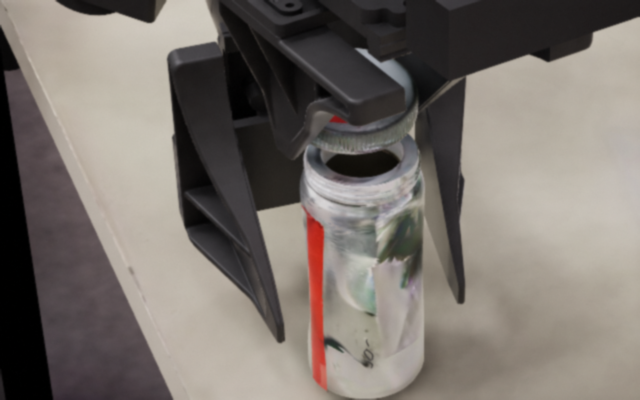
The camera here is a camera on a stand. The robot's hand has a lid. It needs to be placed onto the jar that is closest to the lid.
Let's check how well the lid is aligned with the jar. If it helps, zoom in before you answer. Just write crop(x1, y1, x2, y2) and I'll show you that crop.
crop(240, 20, 450, 230)
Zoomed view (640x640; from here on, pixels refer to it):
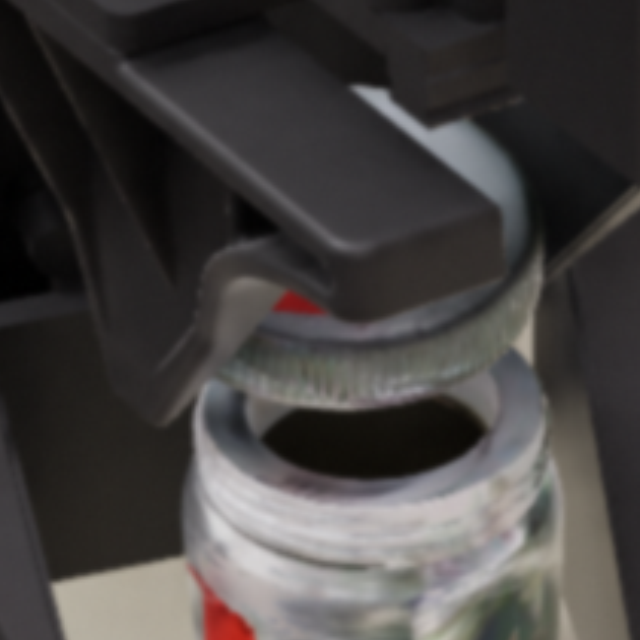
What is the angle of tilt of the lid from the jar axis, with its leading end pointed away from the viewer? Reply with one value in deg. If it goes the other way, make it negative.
6.3
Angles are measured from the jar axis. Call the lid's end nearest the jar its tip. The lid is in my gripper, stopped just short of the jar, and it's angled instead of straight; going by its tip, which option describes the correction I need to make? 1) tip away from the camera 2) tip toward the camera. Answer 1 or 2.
2
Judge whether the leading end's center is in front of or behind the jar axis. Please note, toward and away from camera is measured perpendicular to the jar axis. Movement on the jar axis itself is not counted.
Behind
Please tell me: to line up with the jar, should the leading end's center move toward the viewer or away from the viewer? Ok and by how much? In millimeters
8 mm toward
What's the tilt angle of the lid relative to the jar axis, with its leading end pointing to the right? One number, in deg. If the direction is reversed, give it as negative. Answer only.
-2.8
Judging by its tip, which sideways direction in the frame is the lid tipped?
Left
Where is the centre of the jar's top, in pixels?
(372, 402)
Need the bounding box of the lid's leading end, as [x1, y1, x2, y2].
[133, 140, 540, 414]
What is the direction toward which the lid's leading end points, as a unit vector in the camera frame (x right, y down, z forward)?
[-0.02, 0.71, 0.70]
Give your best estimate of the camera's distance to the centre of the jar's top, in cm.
82.0 cm
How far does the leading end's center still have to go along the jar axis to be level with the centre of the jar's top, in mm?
15 mm
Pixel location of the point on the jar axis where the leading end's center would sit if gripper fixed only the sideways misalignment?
(370, 309)
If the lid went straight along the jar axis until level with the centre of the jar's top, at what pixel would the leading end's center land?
(339, 366)
